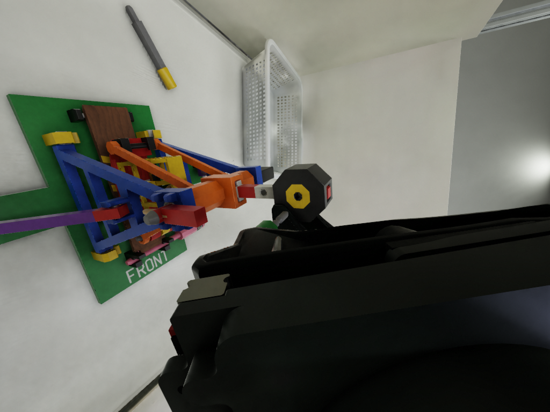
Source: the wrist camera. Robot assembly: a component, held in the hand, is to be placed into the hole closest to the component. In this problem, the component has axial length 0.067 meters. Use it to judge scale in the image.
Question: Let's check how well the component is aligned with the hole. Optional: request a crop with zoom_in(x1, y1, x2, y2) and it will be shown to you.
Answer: zoom_in(230, 160, 330, 260)
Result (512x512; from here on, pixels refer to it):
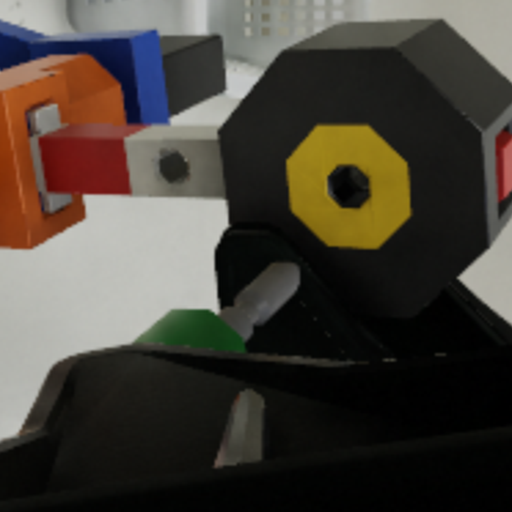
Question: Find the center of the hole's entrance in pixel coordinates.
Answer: (347, 187)
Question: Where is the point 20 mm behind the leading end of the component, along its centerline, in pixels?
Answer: (241, 318)
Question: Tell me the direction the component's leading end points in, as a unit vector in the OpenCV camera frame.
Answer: [0.43, -0.35, 0.83]
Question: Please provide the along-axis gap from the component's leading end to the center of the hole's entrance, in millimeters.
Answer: 11.5
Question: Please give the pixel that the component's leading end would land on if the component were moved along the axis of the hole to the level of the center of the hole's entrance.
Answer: (317, 246)
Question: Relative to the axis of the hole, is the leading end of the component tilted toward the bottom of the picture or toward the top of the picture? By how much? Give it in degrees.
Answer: 0°
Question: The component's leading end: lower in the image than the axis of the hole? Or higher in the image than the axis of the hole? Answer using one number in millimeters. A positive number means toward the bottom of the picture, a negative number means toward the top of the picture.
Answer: +11.9
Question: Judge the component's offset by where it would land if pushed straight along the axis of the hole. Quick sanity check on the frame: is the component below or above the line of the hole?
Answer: Below
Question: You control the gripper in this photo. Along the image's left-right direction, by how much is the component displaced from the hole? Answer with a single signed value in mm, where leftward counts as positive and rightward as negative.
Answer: +5.2 mm
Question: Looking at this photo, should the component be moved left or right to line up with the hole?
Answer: It should be moved right.
